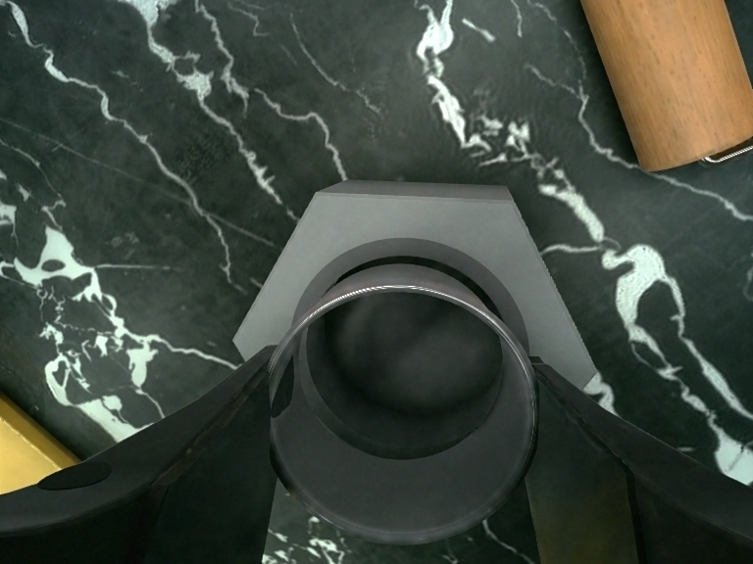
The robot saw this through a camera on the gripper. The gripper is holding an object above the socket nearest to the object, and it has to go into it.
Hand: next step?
Tilt the object's tail end 6 degrees left and 6 degrees farther from the camera, pivoting on its leading end. Then guide it straight in.
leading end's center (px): (399, 365)
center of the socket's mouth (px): (405, 356)
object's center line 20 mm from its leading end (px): (399, 393)
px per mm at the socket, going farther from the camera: 3.2
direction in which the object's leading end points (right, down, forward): [0.05, -0.19, 0.98]
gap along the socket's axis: 7.9 mm
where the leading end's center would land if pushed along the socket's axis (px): (403, 354)
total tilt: 8 degrees
